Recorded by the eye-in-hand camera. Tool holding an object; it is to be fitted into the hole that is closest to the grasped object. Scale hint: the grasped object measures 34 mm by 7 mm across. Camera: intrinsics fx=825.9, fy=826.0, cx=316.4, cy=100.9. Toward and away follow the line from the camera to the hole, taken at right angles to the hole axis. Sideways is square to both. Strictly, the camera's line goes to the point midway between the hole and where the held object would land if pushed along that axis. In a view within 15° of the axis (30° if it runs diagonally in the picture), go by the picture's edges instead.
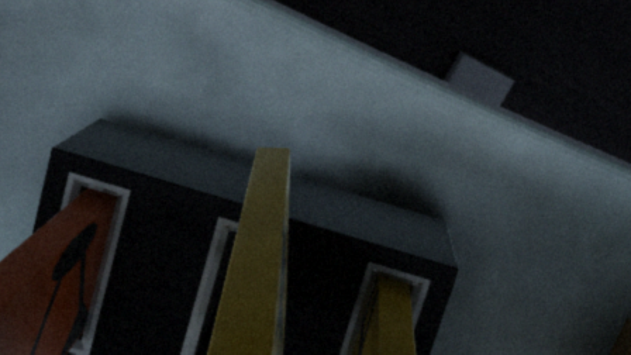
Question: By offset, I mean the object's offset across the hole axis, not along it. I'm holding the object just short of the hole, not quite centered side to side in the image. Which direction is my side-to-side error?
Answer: Rightward.
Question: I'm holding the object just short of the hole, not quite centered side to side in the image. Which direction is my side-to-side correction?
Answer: Leftward.
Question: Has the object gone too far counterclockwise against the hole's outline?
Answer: Yes
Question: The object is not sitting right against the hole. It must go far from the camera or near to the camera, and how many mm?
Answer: Far from the camera, by 23.7 mm.
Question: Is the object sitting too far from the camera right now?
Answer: No
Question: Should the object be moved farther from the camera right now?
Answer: Yes
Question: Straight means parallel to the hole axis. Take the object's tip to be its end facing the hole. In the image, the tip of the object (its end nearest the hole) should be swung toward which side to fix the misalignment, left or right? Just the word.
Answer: right
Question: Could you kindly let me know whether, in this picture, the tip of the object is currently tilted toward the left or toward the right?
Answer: The tip is tilted toward the left.
